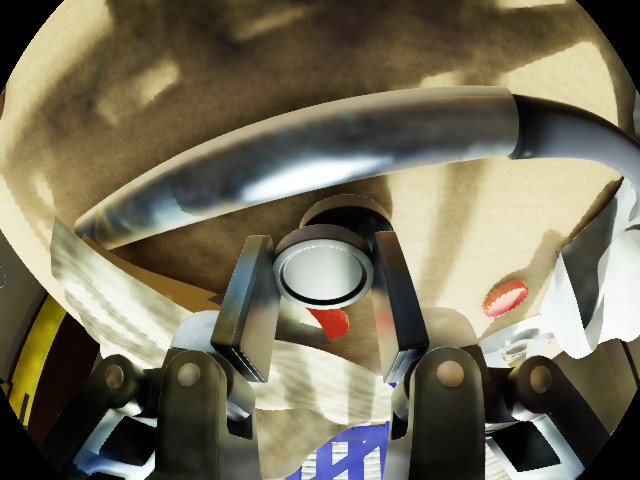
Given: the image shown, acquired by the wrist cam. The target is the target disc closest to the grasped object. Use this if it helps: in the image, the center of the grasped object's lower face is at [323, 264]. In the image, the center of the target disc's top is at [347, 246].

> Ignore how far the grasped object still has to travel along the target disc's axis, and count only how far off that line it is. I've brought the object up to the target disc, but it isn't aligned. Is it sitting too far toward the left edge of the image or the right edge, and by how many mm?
The left edge, 8 mm
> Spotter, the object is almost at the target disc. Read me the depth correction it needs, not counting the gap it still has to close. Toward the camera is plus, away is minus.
+3 mm
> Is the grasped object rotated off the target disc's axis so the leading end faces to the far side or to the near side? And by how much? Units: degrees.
Far side, 4 deg
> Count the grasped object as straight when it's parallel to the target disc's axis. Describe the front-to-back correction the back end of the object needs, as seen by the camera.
Leaning away from the camera
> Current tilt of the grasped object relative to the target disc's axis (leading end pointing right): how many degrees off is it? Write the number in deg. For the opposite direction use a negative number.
0
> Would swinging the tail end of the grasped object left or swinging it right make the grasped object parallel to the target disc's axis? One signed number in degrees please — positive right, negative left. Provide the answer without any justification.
0
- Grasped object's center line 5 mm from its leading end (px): [322, 275]
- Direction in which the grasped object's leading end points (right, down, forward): [0.02, -0.62, 0.78]
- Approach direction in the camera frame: [0.01, -0.68, 0.74]
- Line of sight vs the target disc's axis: 44 deg
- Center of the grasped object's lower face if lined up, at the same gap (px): [348, 256]
